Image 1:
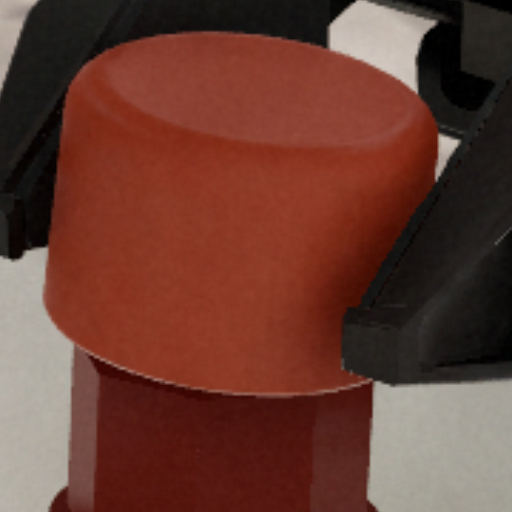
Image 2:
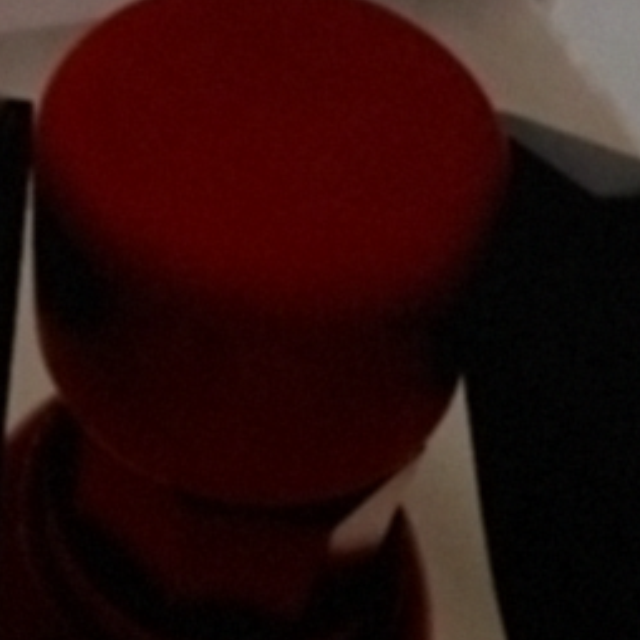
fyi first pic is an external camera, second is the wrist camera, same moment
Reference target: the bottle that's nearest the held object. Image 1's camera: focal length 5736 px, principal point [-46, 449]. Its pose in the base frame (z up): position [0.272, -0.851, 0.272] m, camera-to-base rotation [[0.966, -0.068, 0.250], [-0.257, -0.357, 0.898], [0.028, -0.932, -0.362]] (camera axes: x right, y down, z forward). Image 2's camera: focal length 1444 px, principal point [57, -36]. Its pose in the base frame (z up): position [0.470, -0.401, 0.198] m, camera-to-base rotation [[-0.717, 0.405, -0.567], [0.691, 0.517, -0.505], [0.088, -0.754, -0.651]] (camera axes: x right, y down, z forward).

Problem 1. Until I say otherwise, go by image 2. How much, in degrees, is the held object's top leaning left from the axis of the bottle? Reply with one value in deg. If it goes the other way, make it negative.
5
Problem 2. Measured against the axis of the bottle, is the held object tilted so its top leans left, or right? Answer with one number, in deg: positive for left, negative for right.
5
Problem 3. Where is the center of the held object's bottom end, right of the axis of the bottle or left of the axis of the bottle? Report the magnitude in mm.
left, 2.0 mm
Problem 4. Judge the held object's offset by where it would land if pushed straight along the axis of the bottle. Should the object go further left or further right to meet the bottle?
right
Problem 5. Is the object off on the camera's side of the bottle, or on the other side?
the other side
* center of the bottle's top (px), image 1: [221, 348]
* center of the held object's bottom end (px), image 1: [226, 320]
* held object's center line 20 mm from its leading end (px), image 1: [255, 93]
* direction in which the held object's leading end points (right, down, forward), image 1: [-0.10, 0.91, 0.41]
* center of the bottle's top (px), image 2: [259, 365]
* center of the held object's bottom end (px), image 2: [245, 311]
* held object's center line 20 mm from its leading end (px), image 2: [272, 116]
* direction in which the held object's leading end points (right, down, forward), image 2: [0.00, 0.77, 0.64]
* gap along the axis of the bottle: 3.4 mm
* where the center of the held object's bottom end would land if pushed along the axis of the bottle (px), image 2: [237, 339]
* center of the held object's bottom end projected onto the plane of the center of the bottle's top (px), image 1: [224, 359]
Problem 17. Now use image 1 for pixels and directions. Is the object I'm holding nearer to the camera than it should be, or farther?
It's nearer than it should be.
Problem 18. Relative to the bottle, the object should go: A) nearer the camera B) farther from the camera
B
